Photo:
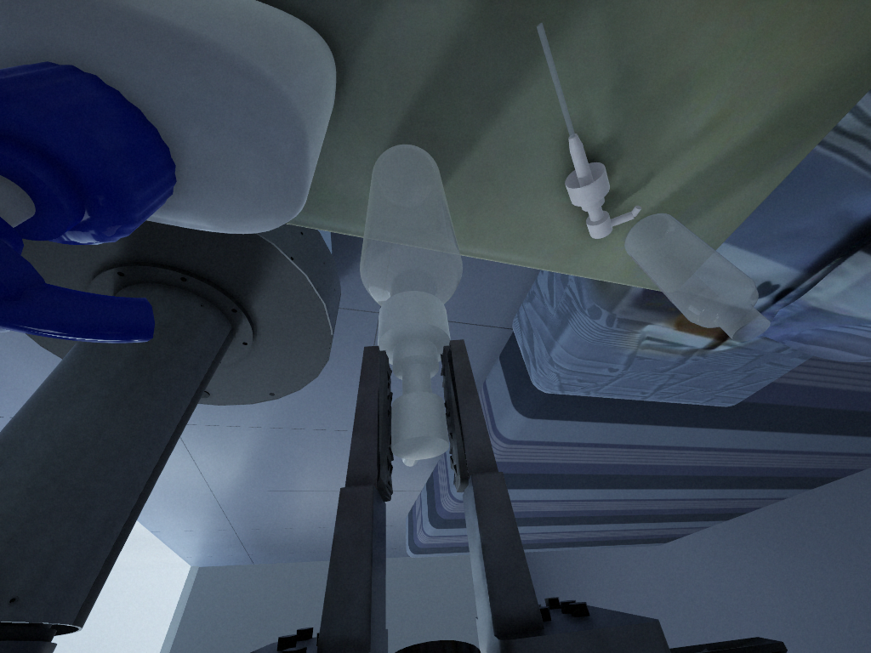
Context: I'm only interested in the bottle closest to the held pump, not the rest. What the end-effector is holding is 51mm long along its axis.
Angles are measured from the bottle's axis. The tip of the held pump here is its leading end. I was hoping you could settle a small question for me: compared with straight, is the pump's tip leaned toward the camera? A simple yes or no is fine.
Yes

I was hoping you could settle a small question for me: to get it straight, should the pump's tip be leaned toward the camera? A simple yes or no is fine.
No

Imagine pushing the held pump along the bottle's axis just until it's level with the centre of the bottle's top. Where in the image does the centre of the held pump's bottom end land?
(411, 284)

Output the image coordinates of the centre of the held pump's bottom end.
(412, 315)

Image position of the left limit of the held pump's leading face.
(379, 316)

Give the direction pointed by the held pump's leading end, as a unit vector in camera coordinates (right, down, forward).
[-0.08, -0.76, 0.64]

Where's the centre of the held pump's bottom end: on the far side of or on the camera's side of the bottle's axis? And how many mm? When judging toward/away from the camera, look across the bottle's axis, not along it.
camera's side, 3.3 mm

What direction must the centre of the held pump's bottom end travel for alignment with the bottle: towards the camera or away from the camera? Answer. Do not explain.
away

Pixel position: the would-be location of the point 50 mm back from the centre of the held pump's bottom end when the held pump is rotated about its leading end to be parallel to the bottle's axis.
(419, 442)

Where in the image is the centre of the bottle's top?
(413, 290)

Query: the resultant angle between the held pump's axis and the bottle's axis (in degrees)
5 degrees
